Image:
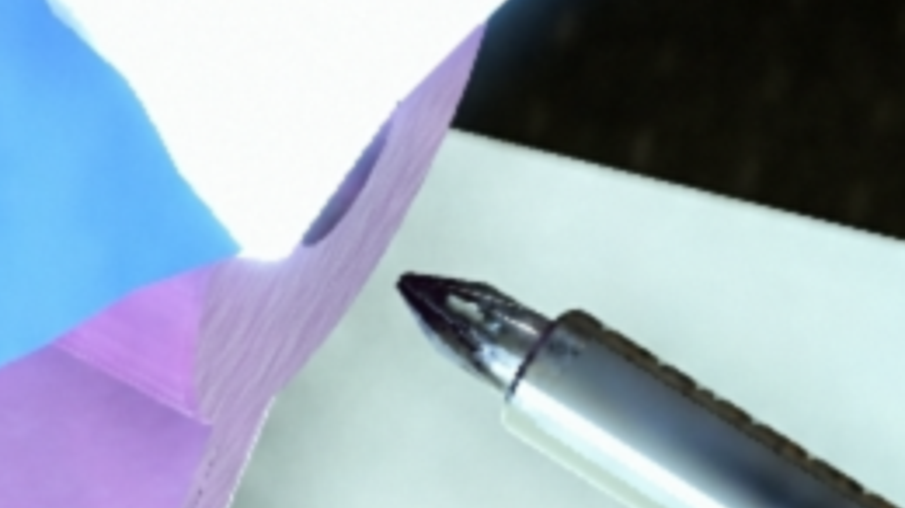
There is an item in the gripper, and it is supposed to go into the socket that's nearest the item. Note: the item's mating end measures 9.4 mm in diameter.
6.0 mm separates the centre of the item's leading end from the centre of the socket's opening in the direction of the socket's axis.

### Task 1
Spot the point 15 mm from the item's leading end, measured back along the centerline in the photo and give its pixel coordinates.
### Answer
(586, 396)

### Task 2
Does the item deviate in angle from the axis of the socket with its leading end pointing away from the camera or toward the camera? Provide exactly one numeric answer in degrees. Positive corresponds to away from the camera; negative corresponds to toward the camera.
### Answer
-1

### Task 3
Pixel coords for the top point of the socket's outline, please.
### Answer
(396, 64)

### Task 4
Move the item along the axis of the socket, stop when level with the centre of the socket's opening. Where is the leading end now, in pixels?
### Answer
(323, 239)

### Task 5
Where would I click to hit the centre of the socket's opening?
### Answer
(350, 155)

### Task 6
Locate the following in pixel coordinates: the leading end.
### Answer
(400, 278)

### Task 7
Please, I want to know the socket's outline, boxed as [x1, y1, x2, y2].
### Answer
[297, 64, 402, 245]

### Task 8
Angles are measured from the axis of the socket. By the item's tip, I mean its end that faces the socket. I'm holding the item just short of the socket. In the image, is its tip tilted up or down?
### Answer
Up

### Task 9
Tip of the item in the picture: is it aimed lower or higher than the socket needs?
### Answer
higher

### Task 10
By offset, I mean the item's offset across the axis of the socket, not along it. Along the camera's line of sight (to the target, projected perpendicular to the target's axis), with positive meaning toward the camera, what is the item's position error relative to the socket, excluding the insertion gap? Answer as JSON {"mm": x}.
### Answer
{"mm": -3.5}

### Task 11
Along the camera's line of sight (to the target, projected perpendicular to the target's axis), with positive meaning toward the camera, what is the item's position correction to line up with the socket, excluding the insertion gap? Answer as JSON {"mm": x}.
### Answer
{"mm": 3.5}

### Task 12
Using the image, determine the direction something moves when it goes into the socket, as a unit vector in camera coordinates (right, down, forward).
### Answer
[-0.86, -0.45, 0.24]
